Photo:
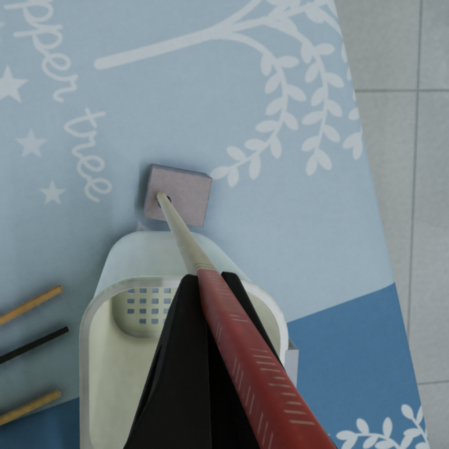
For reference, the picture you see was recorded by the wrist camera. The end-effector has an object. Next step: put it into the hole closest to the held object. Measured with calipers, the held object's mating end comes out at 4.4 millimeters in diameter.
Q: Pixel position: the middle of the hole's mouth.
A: (164, 202)
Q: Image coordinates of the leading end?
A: (161, 195)
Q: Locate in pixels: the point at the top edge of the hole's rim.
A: (164, 195)
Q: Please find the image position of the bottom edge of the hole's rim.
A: (164, 209)
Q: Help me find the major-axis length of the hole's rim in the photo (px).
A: 14
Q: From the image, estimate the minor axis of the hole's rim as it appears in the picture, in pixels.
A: 14
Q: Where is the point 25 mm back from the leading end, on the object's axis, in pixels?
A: (164, 202)
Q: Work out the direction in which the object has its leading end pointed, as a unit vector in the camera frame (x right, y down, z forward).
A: [-0.18, -0.17, 0.97]
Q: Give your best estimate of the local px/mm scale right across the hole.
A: 2.0
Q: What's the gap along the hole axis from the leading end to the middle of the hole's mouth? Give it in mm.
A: Hard to tell from nearly end-on: roughly 0 to 17 mm. A side view would settle it.
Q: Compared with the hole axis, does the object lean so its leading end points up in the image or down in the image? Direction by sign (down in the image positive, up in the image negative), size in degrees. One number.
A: -0.1
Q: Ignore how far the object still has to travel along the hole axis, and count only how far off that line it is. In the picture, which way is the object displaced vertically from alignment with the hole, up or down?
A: Up
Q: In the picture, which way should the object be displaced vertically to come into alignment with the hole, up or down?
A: Down
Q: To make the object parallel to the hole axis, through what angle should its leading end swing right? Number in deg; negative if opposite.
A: 1.6
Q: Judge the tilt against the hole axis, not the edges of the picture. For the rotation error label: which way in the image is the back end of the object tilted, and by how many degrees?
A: Right, 1.6°
